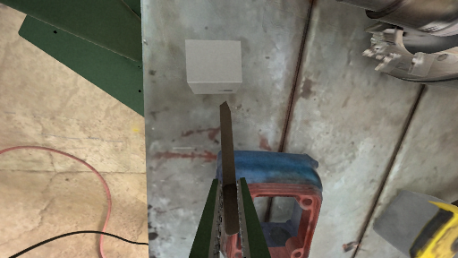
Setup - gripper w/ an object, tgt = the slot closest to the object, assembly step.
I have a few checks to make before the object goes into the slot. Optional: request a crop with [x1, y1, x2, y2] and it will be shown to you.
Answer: [170, 80, 270, 180]
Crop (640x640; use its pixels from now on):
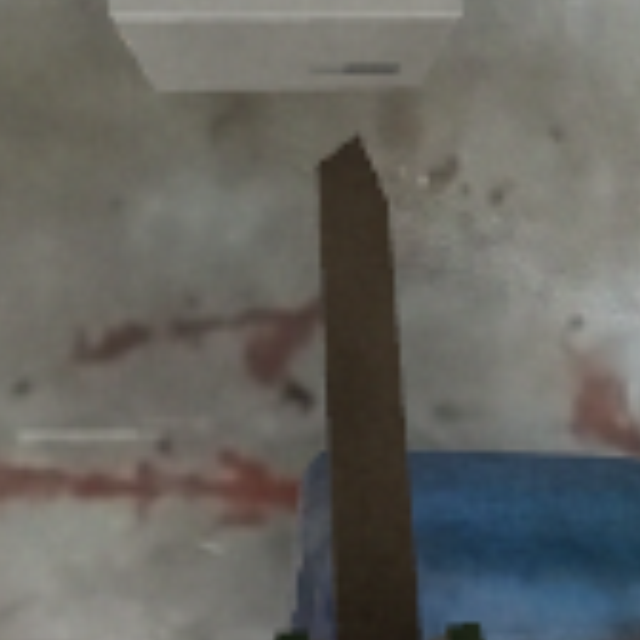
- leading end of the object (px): (351, 134)
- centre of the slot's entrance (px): (352, 69)
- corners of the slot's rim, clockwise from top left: (306, 66), (400, 65), (396, 73), (306, 74)
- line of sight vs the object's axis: 79.8 degrees
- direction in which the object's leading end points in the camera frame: [-0.06, -1.00, -0.02]
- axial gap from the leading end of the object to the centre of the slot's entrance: 8 mm
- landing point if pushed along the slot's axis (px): (349, 76)
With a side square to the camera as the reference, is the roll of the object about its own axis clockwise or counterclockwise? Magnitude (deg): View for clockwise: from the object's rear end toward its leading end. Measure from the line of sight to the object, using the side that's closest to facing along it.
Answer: Can't tell exactly from this view: somewhere between 39.0 degrees clockwise and 2.0 degrees clockwise. A closer look or another angle would help.
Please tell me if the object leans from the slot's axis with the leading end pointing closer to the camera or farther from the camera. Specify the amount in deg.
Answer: 0.7 degrees closer
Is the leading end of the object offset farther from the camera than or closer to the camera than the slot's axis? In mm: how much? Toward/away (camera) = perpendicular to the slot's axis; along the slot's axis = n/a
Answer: Can't tell exactly from this view: probably between 1 mm farther and 14 mm farther. I'd look again from closer, or from another side.
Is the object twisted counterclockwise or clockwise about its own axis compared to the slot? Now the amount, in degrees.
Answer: Unclear from this view: somewhere between 48.0 degrees clockwise and 11.0 degrees clockwise. A closer look or another angle would help.
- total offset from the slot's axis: 4 mm
